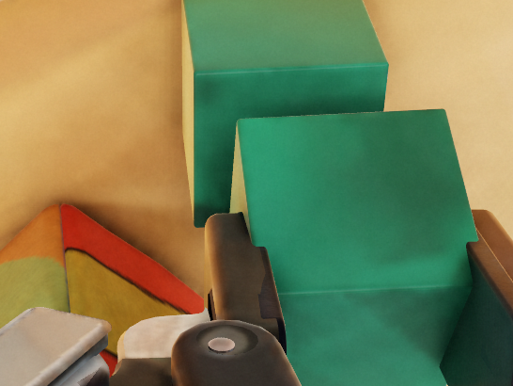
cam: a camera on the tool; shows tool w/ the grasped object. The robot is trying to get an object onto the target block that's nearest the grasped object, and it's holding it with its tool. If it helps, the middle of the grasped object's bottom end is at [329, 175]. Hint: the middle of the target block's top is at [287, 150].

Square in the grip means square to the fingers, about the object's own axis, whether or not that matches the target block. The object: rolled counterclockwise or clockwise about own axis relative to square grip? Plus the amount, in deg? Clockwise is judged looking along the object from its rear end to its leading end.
counterclockwise, 0.4°

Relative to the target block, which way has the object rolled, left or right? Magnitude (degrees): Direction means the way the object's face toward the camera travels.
left, 0.1°

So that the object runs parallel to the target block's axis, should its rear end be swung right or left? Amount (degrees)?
right, 4.5°

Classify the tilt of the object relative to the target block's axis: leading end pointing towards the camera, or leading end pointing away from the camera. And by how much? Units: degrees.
towards, 17.7°

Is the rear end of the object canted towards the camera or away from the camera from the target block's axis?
away

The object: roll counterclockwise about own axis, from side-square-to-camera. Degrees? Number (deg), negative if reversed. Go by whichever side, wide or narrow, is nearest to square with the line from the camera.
-12.3
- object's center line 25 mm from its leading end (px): [354, 320]
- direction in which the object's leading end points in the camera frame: [-0.04, -0.83, 0.56]

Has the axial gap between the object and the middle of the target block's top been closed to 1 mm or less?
no
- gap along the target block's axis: 9.3 mm
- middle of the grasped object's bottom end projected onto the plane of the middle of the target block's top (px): [319, 141]
